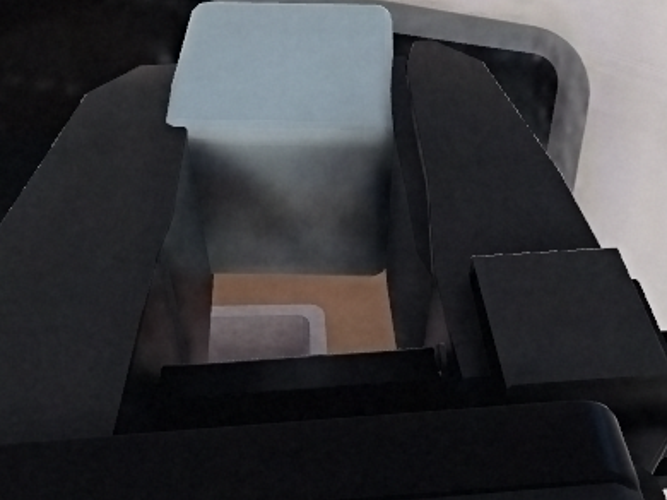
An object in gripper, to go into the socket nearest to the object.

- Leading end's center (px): (293, 206)
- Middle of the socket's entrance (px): (219, 380)
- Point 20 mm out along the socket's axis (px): (213, 277)
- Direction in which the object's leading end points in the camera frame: [0.00, 0.72, 0.69]
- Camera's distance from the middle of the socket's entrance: 13.0 cm
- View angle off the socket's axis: 43 deg

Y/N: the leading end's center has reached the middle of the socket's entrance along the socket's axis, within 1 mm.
No
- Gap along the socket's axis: 31.4 mm
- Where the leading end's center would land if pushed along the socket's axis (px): (291, 376)
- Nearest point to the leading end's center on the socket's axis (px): (210, 209)

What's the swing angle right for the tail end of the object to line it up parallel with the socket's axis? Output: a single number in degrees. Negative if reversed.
4

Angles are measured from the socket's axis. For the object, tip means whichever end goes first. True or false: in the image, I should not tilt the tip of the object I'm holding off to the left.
False

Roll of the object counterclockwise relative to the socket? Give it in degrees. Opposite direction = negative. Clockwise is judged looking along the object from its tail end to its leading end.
-5

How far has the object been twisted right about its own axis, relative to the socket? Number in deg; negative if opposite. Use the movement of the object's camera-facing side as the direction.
-5

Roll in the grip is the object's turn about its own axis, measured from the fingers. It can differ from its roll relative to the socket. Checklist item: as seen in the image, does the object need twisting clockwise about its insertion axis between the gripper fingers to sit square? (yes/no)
No

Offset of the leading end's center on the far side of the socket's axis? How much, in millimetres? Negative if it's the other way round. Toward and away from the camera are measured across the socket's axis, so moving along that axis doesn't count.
0.1

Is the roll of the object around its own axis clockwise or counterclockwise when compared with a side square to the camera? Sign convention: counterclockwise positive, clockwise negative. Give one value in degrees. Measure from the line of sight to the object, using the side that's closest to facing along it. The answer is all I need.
-7

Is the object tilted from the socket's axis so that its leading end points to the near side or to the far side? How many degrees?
12 deg to the far side

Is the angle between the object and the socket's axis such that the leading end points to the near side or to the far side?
Far side
